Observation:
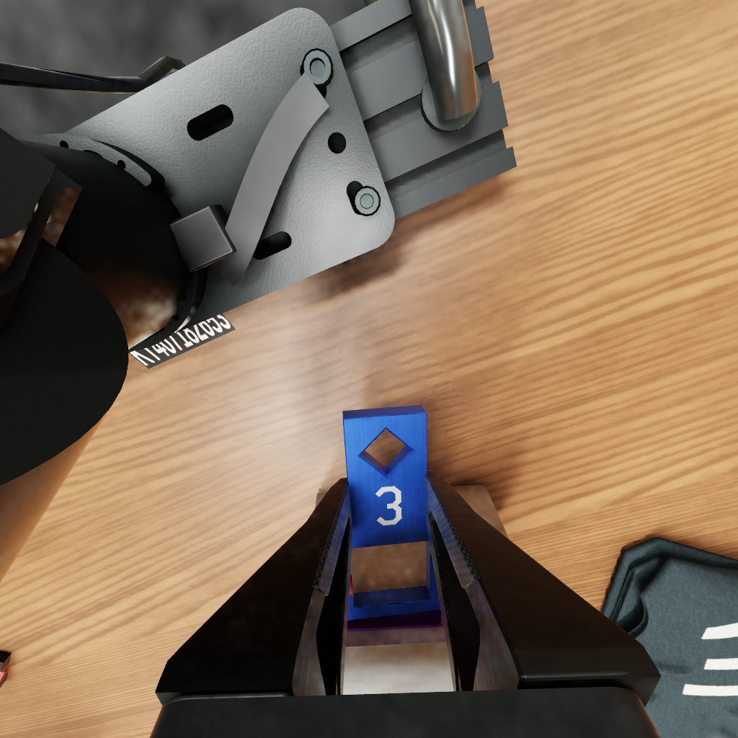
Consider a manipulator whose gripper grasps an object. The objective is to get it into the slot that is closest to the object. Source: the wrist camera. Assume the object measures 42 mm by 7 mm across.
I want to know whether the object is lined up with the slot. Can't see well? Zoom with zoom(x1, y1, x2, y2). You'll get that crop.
zoom(230, 320, 610, 700)
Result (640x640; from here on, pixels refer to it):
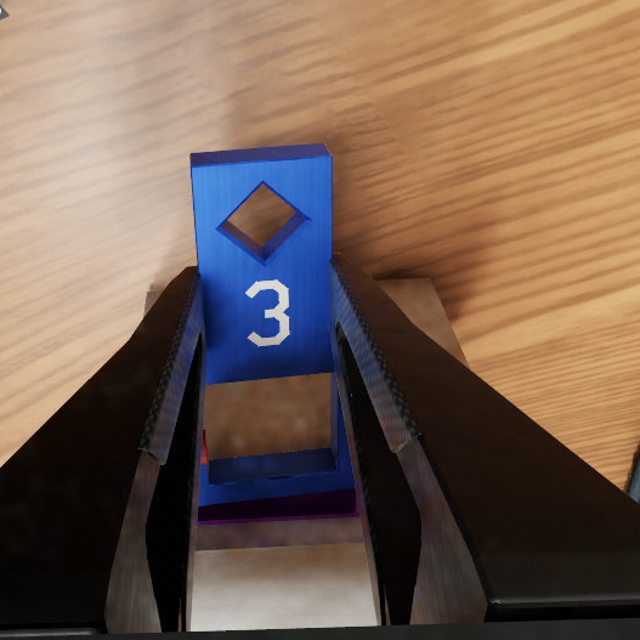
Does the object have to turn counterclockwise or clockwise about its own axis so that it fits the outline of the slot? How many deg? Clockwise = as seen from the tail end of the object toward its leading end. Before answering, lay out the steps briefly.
Across its leading end, its midline runs from (185, 494) to (358, 475)
Matched to the slot, that would run from (185, 489) to (359, 480)
So it's rolled about 4° counterclockwise
Answer: clockwise, 4°
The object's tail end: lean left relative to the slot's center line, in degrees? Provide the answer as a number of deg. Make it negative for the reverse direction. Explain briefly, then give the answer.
Leading end at (272, 484)
50 mm back along its center line: (265, 307)
If it were straight, that would be at (268, 330)
The difference has a component of 2.2 px left
At about 4.73 px/mm, that's 2.2 / 4.73 = 0.5 mm
Its tail end leans asin(0.5 / 50) = 1° that way, so its leading end points right
Answer: 1
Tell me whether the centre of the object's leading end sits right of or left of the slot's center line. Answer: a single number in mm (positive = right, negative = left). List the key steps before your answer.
Leading end at (272, 484), slot at (271, 499)
Gap along the axis ≈ 4.9 mm
Pushed straight in, it lands at (272, 497)
Its miss has a component of 1.1 px right
Scale that way ≈ 4.12 px/mm
Offset = 1.1 / 4.12 = 0.3 mm
Answer: 0.3
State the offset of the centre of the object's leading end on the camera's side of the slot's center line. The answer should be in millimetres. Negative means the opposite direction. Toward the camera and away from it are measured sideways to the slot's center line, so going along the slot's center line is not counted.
-0.5
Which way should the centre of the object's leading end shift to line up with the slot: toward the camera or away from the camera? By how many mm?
toward, 0.5 mm
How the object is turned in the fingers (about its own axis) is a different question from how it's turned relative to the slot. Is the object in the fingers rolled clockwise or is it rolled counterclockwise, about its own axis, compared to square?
counterclockwise
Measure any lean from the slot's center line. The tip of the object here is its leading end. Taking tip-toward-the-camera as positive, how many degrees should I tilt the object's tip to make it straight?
-8 degrees
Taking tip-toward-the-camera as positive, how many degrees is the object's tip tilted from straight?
8 degrees
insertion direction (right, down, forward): [0.04, 0.91, 0.42]
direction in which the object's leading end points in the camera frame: [0.05, 0.96, 0.29]
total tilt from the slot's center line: 8°
